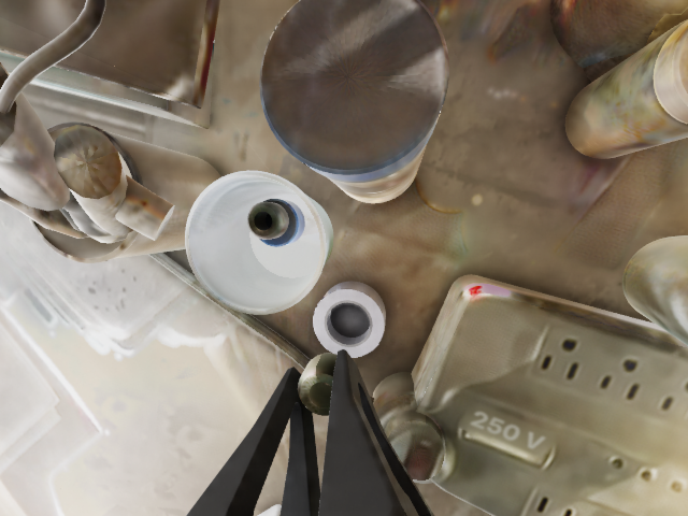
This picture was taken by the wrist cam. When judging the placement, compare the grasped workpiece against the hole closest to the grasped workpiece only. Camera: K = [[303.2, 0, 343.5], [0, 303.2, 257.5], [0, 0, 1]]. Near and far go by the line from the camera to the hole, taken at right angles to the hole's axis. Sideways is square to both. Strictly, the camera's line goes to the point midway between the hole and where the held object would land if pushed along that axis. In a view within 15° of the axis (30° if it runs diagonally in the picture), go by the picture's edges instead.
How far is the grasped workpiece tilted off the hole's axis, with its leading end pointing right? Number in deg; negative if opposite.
-1

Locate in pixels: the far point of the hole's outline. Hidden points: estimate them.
(340, 343)

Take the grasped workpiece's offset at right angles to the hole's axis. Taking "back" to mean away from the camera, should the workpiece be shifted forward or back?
forward

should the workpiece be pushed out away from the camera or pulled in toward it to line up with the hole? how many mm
pulled in toward the camera, 15.7 mm

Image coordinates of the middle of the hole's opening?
(348, 324)

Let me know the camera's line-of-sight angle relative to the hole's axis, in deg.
22 degrees

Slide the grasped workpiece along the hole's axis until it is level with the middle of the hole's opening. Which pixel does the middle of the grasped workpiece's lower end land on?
(340, 348)

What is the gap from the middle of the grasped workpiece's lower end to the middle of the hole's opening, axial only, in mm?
29.0 mm

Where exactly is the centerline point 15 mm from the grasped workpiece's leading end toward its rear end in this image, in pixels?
(323, 392)

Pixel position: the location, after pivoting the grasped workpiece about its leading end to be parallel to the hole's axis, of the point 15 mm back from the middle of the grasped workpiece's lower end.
(323, 391)
